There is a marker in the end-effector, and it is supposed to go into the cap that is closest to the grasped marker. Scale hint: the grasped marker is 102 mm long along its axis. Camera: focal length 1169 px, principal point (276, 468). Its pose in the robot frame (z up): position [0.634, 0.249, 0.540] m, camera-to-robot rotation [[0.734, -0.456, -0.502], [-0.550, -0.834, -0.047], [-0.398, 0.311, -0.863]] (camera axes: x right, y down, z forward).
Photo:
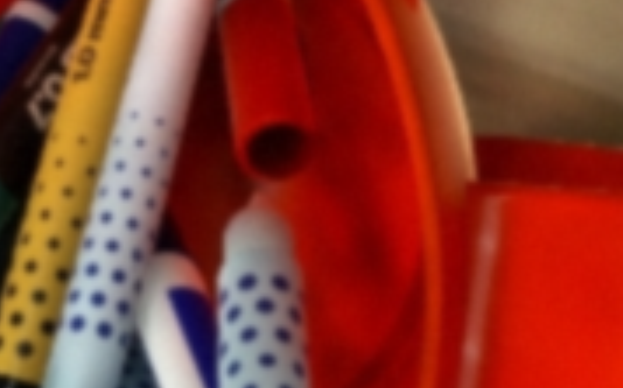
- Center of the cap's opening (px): (279, 151)
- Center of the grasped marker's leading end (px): (257, 194)
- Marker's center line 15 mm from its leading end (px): (260, 278)
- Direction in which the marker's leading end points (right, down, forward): [-0.03, -0.81, 0.59]
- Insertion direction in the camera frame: [-0.11, -0.81, 0.58]
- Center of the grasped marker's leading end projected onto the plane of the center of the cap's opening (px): (246, 118)
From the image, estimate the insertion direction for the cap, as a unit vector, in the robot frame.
[0.00, 0.71, -0.71]
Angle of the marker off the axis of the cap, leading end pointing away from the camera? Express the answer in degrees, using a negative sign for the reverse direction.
0.9
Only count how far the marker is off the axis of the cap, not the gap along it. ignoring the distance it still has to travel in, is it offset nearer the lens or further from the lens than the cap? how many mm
nearer the lens, 6.3 mm
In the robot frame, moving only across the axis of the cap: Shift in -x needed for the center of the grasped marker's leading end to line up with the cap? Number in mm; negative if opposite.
0.6
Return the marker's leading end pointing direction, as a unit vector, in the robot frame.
[0.05, 0.67, -0.74]
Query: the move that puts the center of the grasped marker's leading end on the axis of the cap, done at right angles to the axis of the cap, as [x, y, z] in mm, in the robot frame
[-0.6, -5.2, -5.2]
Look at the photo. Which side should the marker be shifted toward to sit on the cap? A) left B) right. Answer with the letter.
B
